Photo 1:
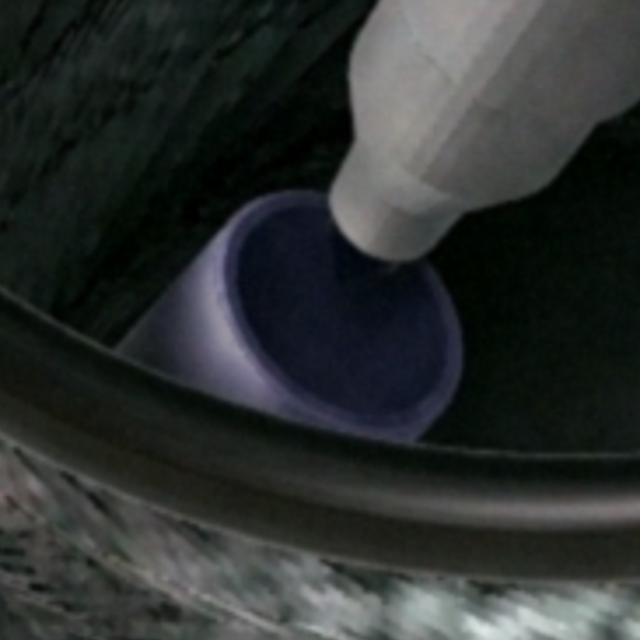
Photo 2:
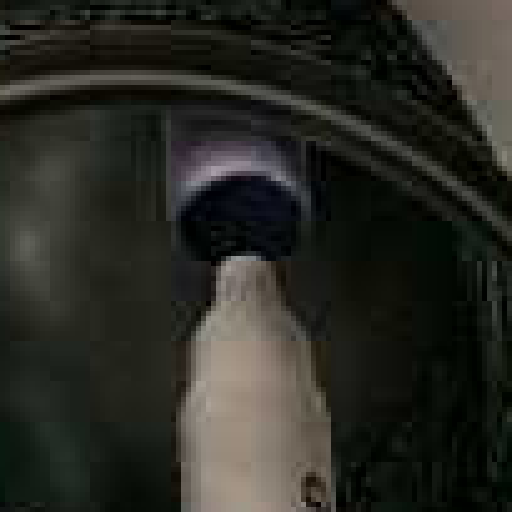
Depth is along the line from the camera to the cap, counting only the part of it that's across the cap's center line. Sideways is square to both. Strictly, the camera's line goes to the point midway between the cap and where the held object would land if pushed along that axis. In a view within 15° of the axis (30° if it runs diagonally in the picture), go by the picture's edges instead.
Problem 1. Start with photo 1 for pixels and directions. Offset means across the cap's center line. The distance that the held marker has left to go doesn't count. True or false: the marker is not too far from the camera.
True
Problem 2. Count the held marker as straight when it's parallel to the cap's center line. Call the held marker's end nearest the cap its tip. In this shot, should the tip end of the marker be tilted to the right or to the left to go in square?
It should be tilted to the left.
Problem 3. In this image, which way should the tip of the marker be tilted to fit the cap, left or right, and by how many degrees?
Left, 6 degrees
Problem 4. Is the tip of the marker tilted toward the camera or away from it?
away
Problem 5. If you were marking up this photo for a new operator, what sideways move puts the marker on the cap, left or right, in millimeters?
Right, 1 mm
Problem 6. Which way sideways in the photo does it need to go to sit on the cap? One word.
right
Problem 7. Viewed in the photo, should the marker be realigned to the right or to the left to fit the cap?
Right
